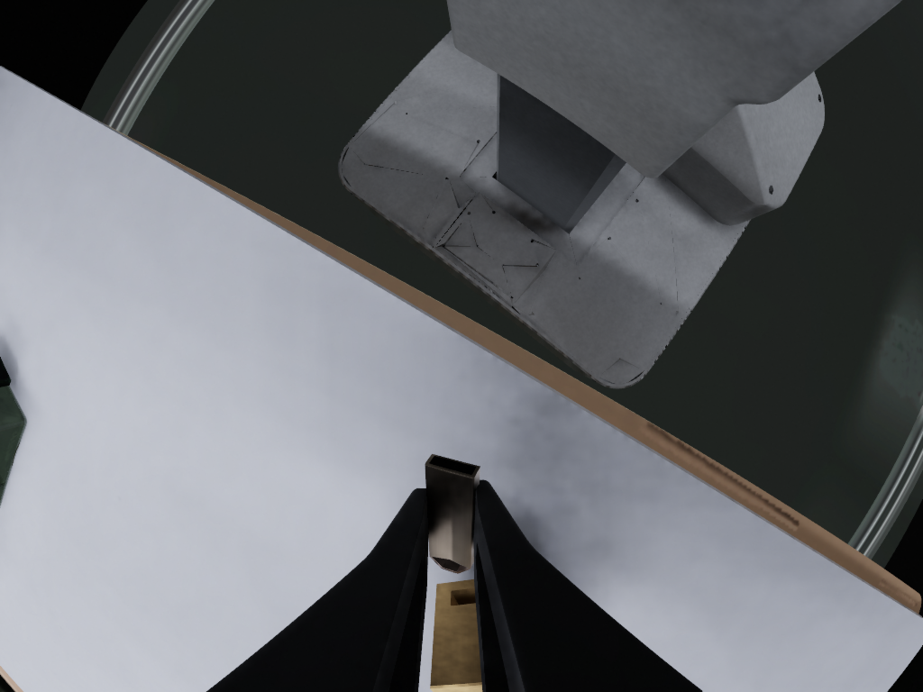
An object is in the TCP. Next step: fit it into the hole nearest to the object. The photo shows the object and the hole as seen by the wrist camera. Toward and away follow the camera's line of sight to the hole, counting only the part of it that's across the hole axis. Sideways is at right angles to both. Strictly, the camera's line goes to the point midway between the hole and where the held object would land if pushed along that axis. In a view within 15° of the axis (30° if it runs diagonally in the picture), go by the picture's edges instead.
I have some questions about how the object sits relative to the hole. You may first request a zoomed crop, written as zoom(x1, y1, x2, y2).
zoom(360, 400, 570, 610)
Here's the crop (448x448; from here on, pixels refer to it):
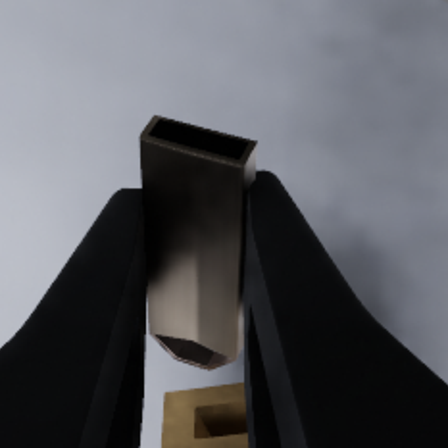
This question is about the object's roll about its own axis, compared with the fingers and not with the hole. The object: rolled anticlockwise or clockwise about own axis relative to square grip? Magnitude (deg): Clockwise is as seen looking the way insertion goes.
Clockwise, 22 degrees
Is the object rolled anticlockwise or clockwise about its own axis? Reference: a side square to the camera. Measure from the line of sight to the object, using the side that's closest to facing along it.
Clockwise
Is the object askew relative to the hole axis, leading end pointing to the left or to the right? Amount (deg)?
Left, 15 degrees
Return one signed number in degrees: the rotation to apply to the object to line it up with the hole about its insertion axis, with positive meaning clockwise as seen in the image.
-20
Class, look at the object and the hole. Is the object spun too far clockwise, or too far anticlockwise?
clockwise
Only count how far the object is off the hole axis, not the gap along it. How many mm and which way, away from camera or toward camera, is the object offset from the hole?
3.4 mm toward the camera.
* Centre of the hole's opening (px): (238, 417)
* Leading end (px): (198, 353)
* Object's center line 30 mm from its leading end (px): (198, 190)
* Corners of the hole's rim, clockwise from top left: (195, 407), (281, 395), (283, 428), (193, 439)
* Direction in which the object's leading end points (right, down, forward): [-0.01, 0.90, 0.44]
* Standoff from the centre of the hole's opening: 22.1 mm
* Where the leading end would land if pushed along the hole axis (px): (239, 437)
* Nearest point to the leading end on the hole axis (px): (197, 332)
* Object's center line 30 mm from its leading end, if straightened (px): (124, 197)
